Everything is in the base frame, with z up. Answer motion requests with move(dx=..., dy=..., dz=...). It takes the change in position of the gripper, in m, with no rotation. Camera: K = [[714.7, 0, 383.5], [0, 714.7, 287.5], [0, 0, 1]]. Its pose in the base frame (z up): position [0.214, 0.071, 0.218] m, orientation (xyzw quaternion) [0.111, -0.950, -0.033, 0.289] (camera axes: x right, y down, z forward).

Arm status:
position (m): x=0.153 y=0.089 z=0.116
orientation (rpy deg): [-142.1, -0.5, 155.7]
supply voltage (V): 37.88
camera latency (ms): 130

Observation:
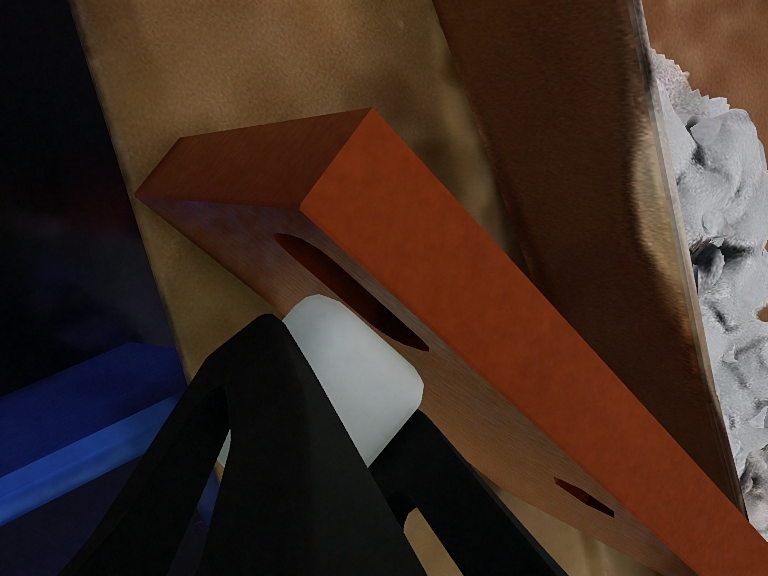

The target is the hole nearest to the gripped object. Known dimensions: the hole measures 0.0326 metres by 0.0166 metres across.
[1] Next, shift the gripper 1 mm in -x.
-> move(dx=-0.001, dy=0.000, dz=0.000)
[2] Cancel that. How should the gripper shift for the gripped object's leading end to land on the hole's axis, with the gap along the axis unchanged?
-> move(dx=0.006, dy=-0.003, dz=-0.004)
